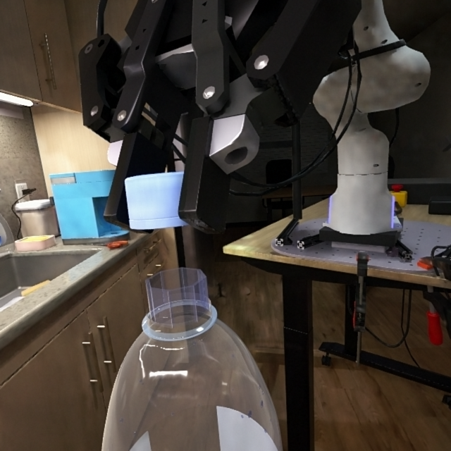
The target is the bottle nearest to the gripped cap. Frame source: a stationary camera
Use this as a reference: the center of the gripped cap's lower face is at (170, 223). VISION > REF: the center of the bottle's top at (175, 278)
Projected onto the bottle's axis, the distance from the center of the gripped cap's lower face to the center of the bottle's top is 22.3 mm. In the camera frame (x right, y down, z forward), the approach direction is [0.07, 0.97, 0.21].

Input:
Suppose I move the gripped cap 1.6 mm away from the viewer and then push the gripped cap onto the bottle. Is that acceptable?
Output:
No. That move goes the wrong way. Swing the gripped cap's rear end 5 degrees toward the viewer, pivoting on its leading end. Move the gripped cap 1.6 mm toward the viewer. Then push it straight on.
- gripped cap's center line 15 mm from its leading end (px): (165, 184)
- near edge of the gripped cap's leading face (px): (170, 227)
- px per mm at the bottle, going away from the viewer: 0.9
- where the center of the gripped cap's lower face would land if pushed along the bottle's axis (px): (176, 276)
